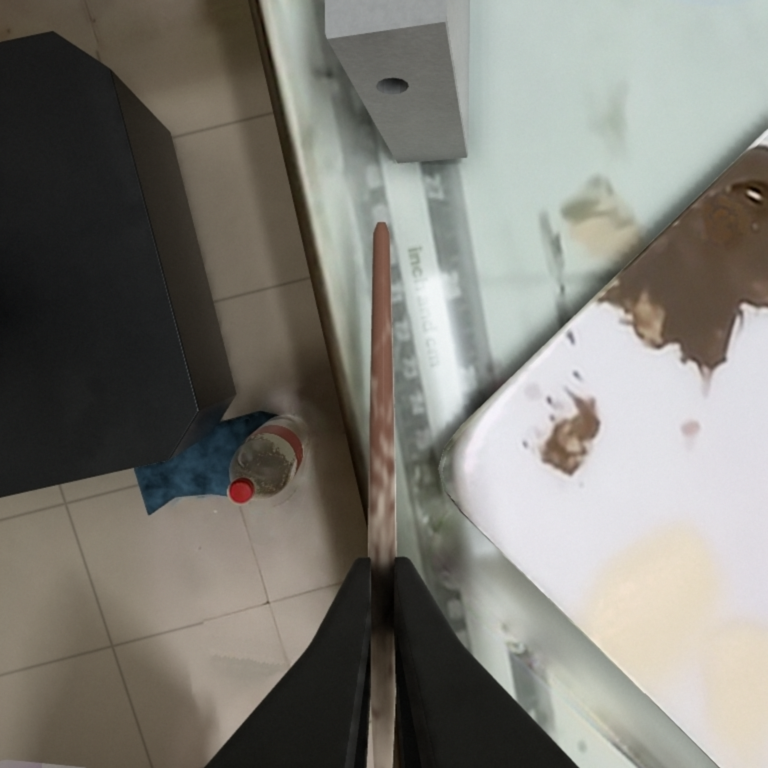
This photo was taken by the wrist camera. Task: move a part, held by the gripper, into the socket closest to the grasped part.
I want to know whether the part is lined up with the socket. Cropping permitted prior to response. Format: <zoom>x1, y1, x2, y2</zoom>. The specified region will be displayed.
<zoom>170, 0, 630, 460</zoom>
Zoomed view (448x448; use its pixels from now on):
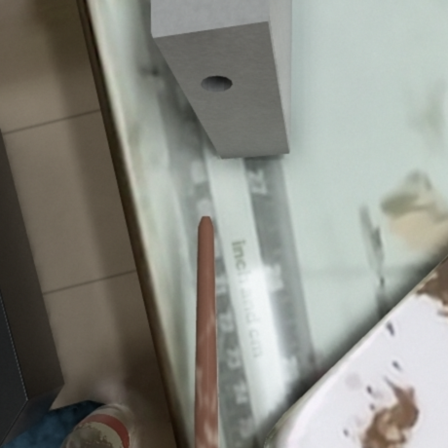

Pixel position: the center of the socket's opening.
[216, 84]

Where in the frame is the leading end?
[205, 216]

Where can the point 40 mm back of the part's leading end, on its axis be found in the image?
[206, 417]

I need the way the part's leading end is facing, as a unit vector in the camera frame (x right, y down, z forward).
[0.00, -0.98, -0.18]

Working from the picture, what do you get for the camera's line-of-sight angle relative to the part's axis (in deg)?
82.0°

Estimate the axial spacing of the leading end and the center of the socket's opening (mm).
23.4 mm

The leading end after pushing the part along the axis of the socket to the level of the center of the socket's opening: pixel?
[205, 88]

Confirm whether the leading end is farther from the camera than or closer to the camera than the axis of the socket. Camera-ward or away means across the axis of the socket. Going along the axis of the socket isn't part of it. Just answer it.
farther
